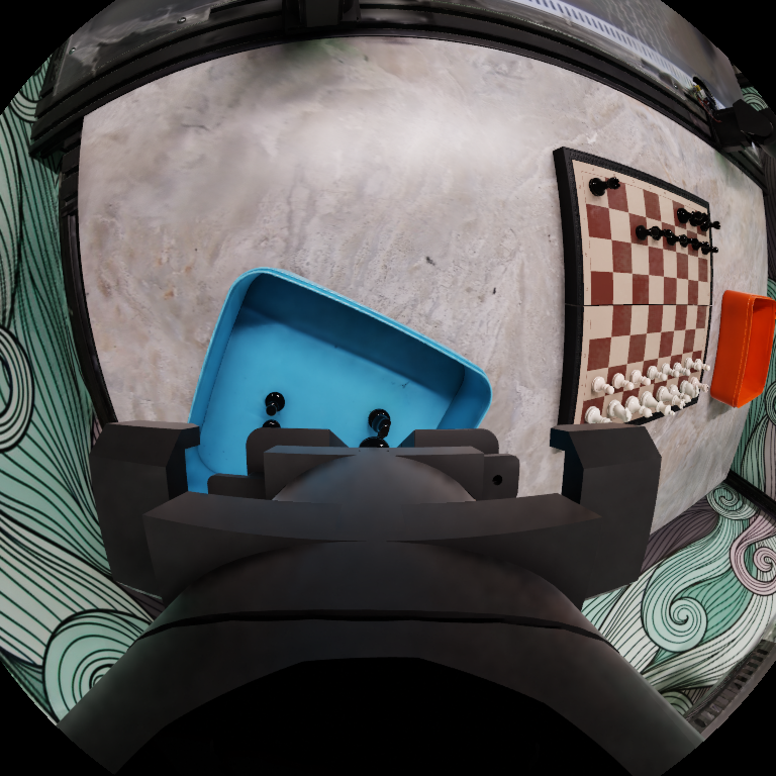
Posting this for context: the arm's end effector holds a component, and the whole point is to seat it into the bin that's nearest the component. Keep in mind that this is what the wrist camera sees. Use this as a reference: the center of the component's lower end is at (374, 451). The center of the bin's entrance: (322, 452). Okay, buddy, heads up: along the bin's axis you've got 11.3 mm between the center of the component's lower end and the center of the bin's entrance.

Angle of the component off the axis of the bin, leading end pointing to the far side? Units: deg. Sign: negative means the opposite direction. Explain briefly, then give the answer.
If it were straight, the component would be seen about 31° from end-on
It's seen about 20° from end-on
Its tail end leans 31 - 20 = 11° to the near side, so its leading end points to the far side
Answer: 11

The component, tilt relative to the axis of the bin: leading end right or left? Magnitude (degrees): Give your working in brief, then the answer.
Leading end at (374, 451)
10 mm back along its center line: (373, 457)
If it were straight, that would be at (376, 459)
The difference has a component of 2.1 px left
At about 1.72 px/mm, that's 2.1 / 1.72 = 1.2 mm
Its tail end leans asin(1.2 / 10) = 7° that way, so its leading end points right
Answer: right, 7 deg

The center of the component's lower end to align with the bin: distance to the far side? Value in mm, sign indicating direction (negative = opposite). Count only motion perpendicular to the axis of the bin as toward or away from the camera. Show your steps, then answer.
Leading end at (374, 451), bin at (322, 452)
Gap along the axis ≈ 11.3 mm
Pushed straight in, it lands at (371, 442)
Its miss has a component of 5.5 px to the near side
Scale that way ≈ 1.36 px/mm
Offset = 5.5 / 1.36 = 4.0 mm
Answer: 4.0
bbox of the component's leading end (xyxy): [357, 435, 390, 466]
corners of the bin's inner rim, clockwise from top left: (243, 259), (502, 383), (382, 568), (174, 502)
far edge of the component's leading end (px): (374, 466)
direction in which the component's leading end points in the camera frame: [-0.03, -0.16, 0.99]
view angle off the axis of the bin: 30 deg
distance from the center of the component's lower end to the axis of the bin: 32.5 mm
